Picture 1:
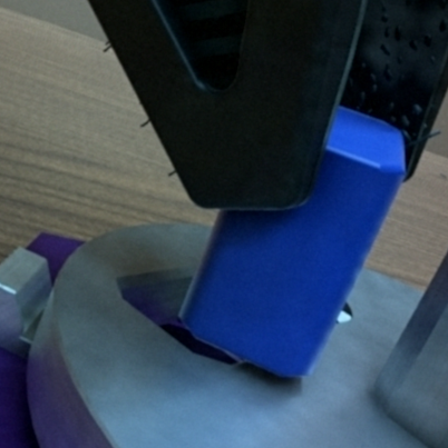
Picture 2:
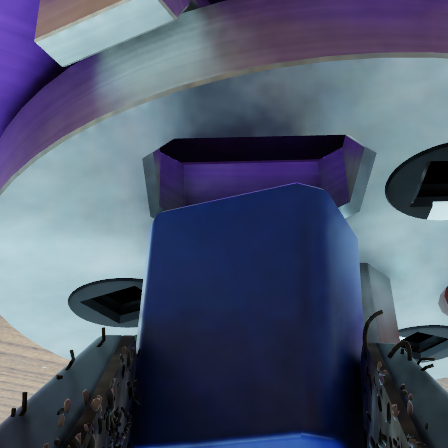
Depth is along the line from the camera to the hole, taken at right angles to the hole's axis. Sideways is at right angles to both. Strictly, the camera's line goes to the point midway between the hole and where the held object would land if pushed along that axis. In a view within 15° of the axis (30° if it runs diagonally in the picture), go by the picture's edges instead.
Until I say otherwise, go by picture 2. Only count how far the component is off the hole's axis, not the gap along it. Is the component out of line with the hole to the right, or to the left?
left
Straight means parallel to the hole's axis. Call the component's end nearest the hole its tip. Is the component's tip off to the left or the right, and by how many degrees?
The right, 4°
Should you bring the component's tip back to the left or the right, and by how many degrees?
The left, 4°
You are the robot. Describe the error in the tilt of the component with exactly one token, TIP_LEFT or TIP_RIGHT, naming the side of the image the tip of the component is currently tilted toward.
TIP_RIGHT
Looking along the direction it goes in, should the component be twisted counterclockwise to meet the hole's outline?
No.
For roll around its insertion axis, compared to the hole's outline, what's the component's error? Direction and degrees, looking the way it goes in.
Counterclockwise 25°
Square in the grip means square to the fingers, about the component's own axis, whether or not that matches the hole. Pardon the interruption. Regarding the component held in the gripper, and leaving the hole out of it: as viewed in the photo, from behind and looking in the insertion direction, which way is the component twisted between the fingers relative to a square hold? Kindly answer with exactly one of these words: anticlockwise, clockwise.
anticlockwise
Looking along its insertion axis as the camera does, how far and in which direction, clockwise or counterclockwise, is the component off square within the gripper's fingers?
It's 24° counterclockwise off square in the fingers.
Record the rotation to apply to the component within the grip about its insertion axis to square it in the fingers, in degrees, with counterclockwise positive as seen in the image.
-24°
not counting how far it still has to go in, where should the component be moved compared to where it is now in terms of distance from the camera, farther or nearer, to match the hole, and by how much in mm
nearer, 6.6 mm
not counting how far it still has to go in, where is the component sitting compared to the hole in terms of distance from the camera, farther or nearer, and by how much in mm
farther, 6.6 mm
